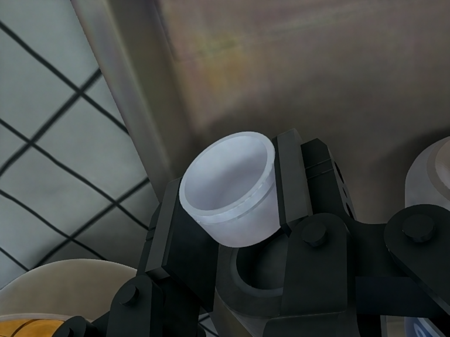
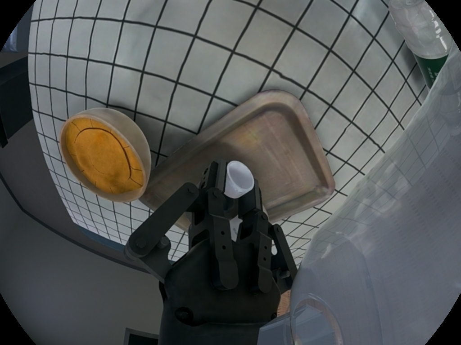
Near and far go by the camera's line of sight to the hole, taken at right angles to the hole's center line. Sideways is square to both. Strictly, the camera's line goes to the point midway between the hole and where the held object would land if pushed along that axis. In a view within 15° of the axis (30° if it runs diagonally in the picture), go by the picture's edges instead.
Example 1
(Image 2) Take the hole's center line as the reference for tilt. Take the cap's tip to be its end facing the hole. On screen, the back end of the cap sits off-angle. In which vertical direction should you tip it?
Up
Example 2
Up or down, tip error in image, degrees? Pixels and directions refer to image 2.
Up 4°
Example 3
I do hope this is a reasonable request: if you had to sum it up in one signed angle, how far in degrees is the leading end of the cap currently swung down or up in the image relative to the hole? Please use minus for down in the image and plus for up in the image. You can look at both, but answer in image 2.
+4°
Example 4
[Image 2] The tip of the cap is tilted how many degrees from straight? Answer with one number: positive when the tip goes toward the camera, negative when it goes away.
-6°
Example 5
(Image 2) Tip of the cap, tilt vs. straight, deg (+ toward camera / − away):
-6°
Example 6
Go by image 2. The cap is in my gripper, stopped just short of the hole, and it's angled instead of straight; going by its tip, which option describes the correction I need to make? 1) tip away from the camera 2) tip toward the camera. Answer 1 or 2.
2
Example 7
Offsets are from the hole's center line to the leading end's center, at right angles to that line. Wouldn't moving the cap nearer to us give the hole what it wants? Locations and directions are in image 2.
Yes
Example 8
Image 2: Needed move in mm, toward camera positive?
2.1 mm
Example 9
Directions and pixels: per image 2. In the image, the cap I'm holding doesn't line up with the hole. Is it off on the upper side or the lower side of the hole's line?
upper
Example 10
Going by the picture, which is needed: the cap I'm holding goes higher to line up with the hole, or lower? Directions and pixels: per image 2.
lower
